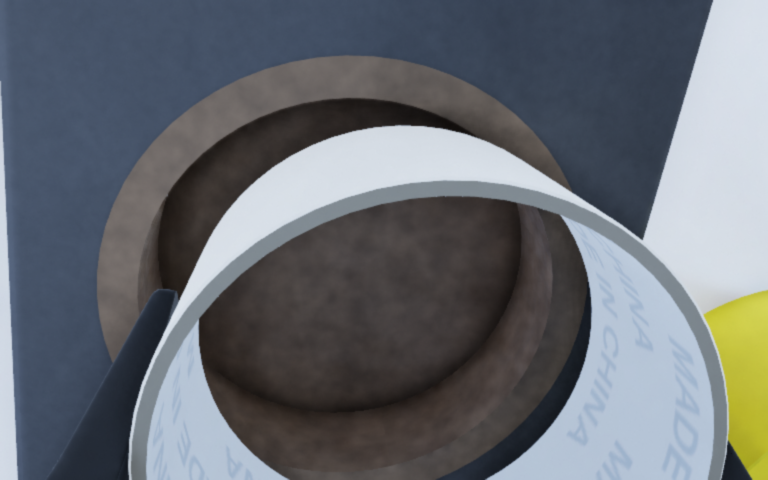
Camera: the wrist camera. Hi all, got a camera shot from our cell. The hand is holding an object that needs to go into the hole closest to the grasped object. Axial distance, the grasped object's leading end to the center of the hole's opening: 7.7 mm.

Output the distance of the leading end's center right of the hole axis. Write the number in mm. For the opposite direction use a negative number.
8.1
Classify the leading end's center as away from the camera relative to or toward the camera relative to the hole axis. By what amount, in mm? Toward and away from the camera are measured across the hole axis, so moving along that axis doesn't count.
away, 4.6 mm
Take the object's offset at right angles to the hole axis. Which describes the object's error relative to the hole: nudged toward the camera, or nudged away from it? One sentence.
It's nudged away from the camera.
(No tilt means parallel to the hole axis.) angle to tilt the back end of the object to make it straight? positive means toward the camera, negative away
-5°
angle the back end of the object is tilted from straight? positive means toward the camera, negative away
+5°
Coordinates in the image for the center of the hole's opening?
(351, 304)
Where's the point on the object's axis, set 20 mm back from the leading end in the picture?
(414, 384)
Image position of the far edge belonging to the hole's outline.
(387, 466)
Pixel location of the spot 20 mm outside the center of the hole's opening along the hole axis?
(359, 356)
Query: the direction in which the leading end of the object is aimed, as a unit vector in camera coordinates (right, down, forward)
[-0.10, -0.28, 0.95]
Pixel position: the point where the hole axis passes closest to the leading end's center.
(354, 323)
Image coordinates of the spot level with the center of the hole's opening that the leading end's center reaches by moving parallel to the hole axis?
(394, 316)
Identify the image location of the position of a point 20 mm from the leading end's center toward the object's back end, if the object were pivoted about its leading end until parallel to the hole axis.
(415, 394)
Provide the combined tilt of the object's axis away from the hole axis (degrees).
5°
